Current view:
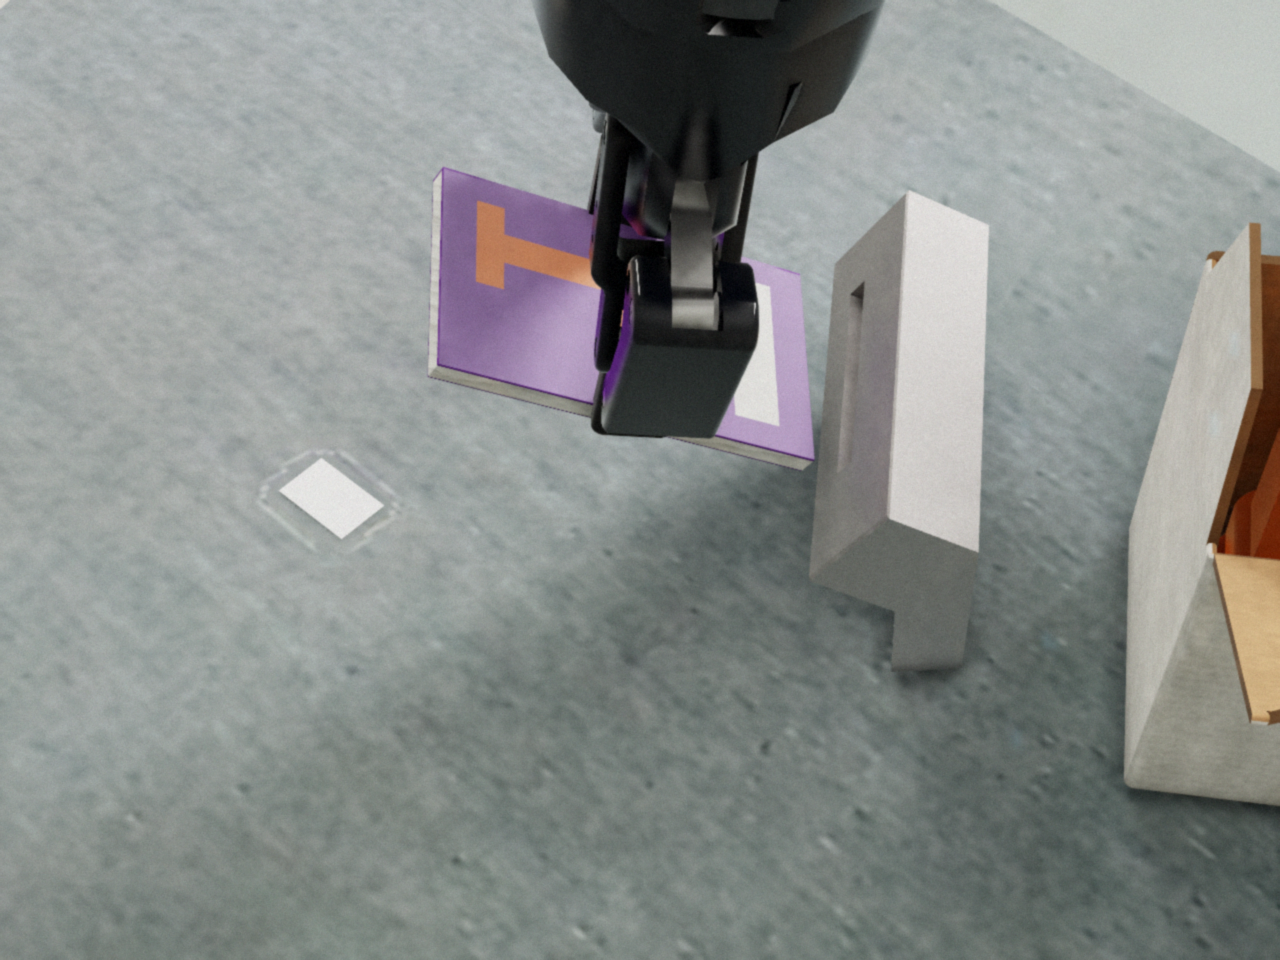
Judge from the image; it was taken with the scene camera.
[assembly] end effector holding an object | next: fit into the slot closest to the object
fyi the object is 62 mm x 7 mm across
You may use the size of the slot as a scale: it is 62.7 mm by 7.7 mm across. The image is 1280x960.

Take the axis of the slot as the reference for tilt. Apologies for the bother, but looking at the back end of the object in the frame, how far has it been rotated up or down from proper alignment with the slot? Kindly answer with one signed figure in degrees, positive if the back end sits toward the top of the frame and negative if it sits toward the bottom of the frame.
-5°
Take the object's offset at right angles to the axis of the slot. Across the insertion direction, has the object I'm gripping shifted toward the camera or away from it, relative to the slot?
It has shifted away from the camera.
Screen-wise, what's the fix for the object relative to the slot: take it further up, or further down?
Take it further up on the screen.
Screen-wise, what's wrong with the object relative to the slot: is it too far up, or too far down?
It's too far down on the screen.
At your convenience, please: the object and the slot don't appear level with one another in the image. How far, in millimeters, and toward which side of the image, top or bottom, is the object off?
Toward the bottom, 4.1 mm
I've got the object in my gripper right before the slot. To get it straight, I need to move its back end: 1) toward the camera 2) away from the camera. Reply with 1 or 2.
2
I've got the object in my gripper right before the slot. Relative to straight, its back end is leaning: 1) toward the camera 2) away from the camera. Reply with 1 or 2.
1
